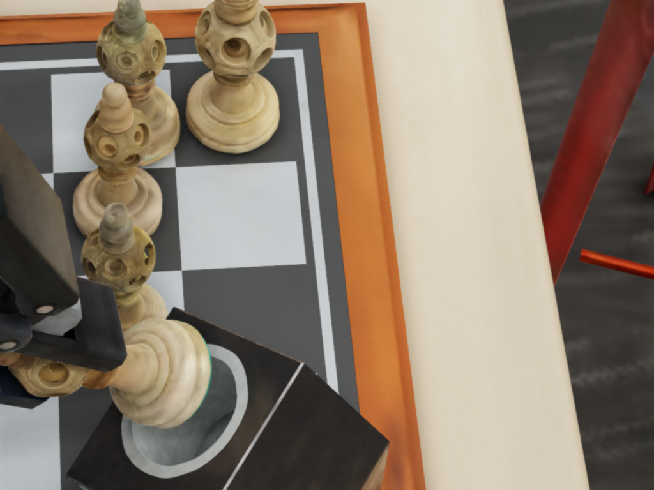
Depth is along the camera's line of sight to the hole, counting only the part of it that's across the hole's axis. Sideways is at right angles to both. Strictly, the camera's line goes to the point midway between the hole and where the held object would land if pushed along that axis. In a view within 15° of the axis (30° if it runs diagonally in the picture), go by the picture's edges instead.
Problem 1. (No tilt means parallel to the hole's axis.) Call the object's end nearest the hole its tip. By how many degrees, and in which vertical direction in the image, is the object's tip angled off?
19° up
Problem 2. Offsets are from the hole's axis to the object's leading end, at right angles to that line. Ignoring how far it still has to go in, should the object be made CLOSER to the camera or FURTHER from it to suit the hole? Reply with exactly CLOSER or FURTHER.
CLOSER
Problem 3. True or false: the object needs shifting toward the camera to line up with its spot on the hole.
True
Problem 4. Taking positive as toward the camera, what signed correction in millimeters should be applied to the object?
+5.0 mm
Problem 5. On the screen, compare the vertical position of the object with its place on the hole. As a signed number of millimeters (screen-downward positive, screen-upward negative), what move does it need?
+5.1 mm
